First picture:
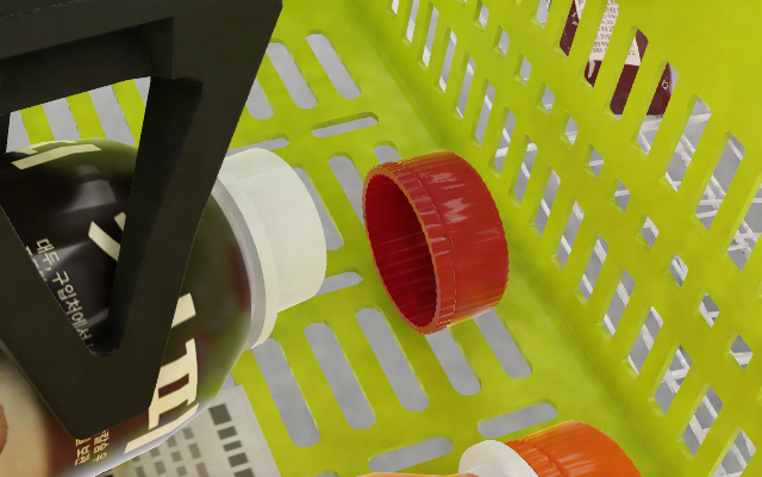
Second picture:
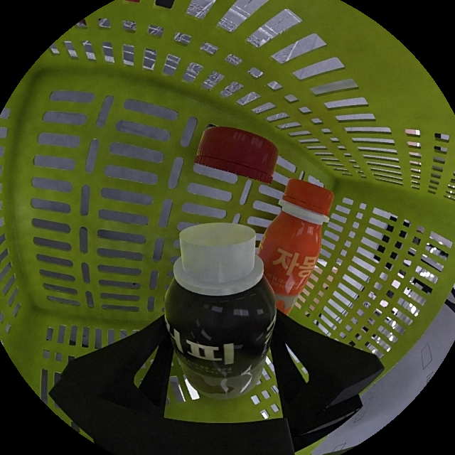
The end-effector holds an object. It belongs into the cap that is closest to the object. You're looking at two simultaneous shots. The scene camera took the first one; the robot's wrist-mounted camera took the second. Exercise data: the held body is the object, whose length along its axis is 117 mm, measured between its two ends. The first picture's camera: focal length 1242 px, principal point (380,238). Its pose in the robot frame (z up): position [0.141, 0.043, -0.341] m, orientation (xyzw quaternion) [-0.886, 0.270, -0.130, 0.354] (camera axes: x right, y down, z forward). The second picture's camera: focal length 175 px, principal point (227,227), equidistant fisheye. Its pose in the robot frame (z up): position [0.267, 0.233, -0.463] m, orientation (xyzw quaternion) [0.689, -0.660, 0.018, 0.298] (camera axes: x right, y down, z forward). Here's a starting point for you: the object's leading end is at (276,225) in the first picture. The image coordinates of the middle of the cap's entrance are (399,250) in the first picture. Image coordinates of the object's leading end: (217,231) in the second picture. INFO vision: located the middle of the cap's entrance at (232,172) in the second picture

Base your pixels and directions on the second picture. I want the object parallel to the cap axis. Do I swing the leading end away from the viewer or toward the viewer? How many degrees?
toward, 1°
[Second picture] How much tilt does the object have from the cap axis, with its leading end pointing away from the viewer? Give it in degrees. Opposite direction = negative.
1
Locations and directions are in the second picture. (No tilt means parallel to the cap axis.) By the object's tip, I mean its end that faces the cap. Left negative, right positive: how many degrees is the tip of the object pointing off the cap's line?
-16°
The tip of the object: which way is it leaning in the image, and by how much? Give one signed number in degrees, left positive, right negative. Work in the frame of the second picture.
16°
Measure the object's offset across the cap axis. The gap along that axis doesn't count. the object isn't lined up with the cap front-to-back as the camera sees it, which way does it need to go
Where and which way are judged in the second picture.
back, away from the camera
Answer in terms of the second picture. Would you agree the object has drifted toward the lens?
Yes
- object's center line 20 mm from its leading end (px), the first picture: (197,256)
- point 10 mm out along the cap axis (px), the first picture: (358,263)
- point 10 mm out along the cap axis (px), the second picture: (227,191)
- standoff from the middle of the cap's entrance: 27 mm
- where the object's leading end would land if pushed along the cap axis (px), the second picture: (233,172)
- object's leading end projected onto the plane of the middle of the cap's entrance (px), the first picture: (390,191)
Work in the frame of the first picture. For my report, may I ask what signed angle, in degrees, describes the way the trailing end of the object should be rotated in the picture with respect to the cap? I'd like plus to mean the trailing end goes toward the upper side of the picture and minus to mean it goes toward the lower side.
+4°
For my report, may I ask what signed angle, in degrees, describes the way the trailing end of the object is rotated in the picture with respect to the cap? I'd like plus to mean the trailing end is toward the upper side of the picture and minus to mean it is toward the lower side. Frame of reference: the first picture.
-4°
